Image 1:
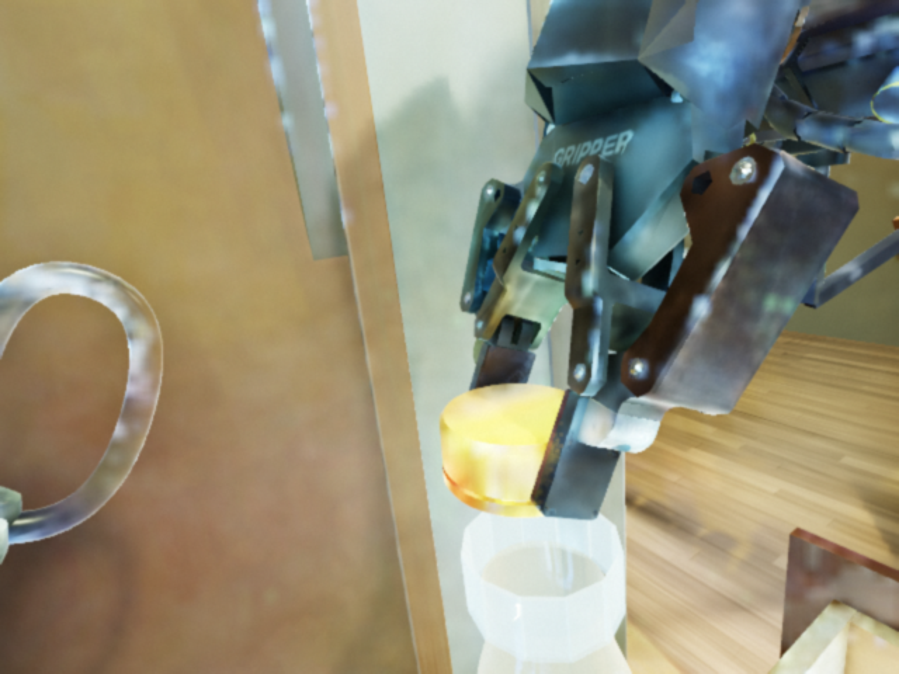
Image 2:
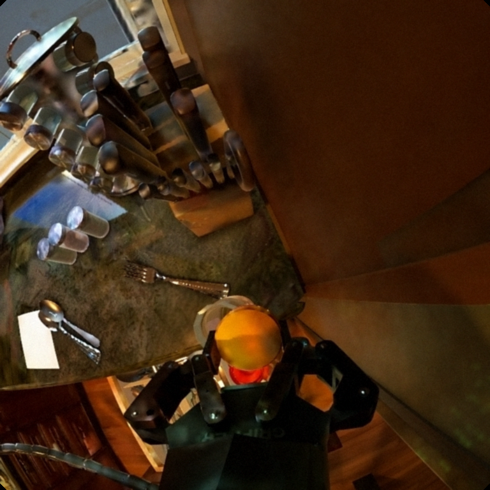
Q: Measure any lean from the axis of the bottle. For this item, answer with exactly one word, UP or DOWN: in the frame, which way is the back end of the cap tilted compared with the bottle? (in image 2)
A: DOWN
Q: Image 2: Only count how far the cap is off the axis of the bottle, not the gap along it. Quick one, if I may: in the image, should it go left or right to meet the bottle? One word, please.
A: left
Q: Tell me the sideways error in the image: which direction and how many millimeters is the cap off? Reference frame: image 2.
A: Right, 28.2 mm
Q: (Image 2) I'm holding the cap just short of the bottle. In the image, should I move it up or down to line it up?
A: up
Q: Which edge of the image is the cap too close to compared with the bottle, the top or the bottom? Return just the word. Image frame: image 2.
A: bottom
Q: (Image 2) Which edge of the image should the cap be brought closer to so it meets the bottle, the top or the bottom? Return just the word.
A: top
